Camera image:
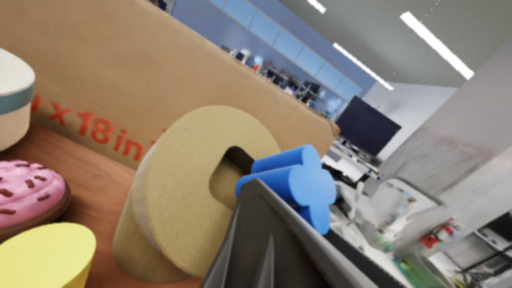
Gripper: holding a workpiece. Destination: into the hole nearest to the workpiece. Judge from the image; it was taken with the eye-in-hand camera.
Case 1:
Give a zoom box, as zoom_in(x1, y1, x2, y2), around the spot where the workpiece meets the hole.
zoom_in(180, 98, 370, 288)
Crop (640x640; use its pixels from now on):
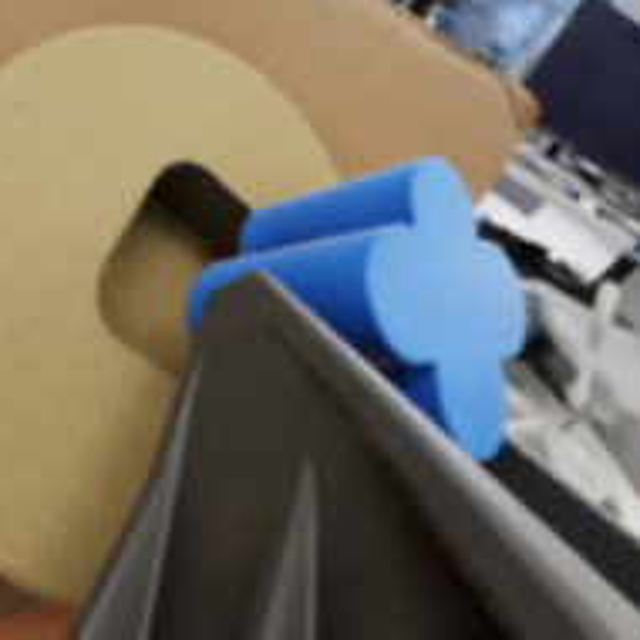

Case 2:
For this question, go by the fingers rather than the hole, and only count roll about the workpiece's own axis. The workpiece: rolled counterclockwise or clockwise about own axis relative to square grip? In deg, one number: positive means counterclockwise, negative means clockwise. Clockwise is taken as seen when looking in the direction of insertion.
-24

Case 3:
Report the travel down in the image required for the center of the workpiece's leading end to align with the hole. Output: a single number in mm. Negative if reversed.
-9

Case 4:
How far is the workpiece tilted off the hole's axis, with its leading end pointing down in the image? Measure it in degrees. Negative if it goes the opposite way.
1

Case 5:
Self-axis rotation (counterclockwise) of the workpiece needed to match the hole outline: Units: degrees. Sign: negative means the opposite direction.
15

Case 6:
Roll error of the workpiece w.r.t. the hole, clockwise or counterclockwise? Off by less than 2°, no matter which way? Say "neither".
clockwise

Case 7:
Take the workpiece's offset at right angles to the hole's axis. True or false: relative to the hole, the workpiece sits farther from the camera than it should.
True

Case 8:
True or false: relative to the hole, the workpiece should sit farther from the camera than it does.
False

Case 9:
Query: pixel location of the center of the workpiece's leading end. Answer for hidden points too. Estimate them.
(276, 314)

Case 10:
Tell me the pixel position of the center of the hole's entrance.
(204, 274)

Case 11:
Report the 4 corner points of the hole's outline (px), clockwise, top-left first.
(177, 141), (295, 249), (234, 418), (73, 311)

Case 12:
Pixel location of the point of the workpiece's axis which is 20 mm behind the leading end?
(354, 305)

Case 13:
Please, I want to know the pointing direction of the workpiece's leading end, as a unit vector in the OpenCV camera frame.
[-0.66, 0.28, 0.70]

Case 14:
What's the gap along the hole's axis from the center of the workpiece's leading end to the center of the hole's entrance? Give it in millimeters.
5 mm

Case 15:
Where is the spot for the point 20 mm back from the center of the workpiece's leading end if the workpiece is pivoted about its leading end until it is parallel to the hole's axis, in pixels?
(356, 308)

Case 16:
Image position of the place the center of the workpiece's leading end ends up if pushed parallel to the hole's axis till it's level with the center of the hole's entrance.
(258, 315)
